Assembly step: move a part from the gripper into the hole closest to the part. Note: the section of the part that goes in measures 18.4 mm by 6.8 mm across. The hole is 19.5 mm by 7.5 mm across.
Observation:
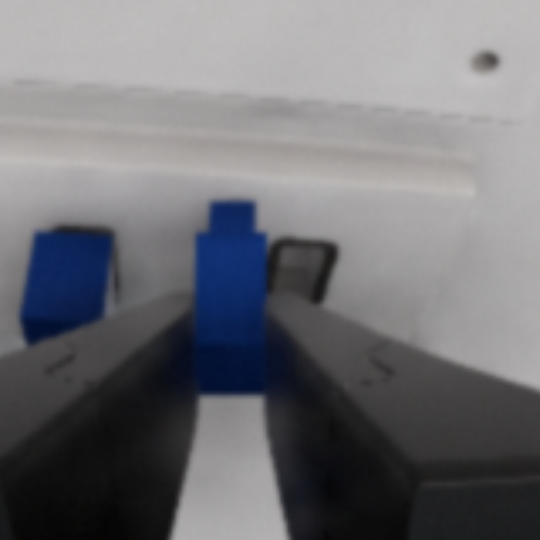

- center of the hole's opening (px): (296, 281)
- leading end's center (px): (233, 249)
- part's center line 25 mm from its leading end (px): (231, 363)
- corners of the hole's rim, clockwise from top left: (282, 245), (328, 248), (308, 313), (267, 311)
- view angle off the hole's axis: 55°
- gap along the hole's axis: 2.6 mm
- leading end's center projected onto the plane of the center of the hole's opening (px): (233, 236)

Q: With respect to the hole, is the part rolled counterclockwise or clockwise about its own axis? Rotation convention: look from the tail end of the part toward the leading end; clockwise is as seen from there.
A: counterclockwise

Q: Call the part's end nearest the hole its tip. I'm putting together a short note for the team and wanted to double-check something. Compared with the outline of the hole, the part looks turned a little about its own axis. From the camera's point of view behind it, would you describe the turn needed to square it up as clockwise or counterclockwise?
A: Clockwise

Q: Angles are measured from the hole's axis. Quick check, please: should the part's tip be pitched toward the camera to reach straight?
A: Yes

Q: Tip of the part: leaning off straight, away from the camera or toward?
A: Away

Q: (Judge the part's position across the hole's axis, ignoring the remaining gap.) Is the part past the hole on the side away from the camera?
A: No

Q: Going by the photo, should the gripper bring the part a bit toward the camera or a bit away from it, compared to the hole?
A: A bit away from the camera, 12.6 mm.
